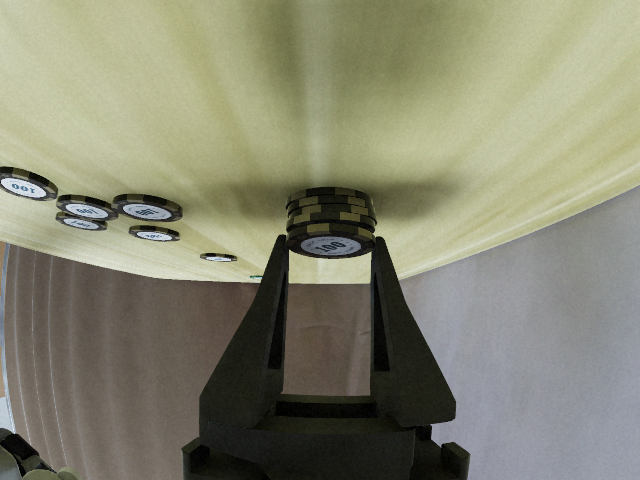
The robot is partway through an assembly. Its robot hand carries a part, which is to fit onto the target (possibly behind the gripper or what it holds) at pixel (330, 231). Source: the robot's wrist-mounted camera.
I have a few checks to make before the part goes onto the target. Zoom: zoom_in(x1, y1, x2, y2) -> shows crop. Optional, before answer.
zoom_in(240, 150, 390, 300)
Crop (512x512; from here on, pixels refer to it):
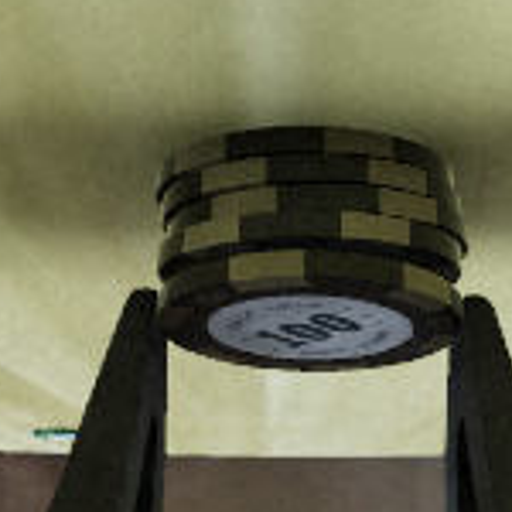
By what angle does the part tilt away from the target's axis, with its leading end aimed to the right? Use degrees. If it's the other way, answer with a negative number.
+1
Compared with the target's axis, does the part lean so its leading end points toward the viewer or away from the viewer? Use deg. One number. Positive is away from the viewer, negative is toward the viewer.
+7
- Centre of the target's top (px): (309, 279)
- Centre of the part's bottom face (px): (310, 307)
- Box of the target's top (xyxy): [160, 237, 463, 311]
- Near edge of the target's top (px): (309, 237)
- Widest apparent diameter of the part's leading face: 306 px
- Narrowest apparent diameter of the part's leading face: 102 px
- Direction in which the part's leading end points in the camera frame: [0.03, -0.94, 0.33]
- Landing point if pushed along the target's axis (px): (310, 280)
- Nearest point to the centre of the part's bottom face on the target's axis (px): (309, 307)
